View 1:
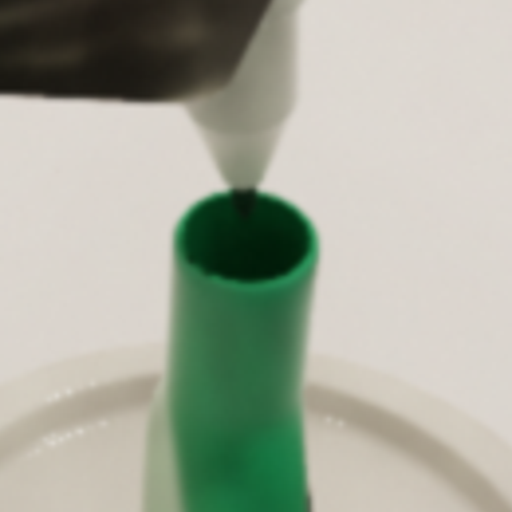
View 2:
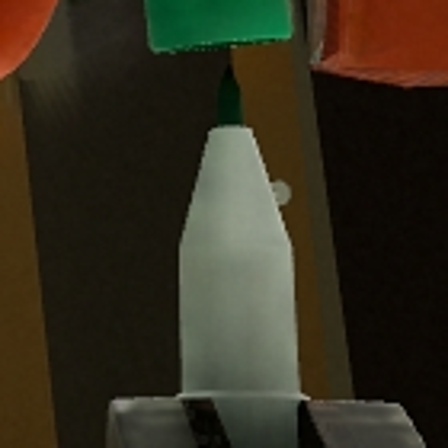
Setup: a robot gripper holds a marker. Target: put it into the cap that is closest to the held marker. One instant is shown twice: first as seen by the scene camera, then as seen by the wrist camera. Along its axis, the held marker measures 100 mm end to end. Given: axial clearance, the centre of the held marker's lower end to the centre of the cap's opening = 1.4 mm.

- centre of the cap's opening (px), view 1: (246,237)
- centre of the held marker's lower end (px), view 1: (244,220)
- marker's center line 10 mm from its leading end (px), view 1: (241,128)
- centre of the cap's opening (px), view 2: (221,45)
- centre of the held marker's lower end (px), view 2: (228,63)
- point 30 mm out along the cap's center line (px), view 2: (265,446)
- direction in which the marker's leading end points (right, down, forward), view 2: [0.01, -0.97, 0.24]
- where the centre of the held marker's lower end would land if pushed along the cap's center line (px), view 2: (225,44)
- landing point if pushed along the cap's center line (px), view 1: (243,234)

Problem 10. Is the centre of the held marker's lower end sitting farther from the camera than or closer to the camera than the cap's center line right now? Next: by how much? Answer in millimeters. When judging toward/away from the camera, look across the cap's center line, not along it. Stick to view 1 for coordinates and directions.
0.2 mm farther

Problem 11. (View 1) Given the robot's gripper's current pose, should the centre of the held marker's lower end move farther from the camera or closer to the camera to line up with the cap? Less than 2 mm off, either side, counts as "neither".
neither

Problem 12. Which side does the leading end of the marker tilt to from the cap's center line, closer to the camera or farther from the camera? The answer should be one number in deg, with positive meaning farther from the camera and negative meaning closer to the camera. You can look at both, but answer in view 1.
8

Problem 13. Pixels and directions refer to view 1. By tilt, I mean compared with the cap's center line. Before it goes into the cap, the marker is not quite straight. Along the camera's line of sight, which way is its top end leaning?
Toward the camera

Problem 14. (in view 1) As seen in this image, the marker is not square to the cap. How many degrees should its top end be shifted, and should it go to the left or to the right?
4 degrees, to the right

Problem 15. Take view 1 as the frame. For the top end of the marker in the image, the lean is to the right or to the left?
left
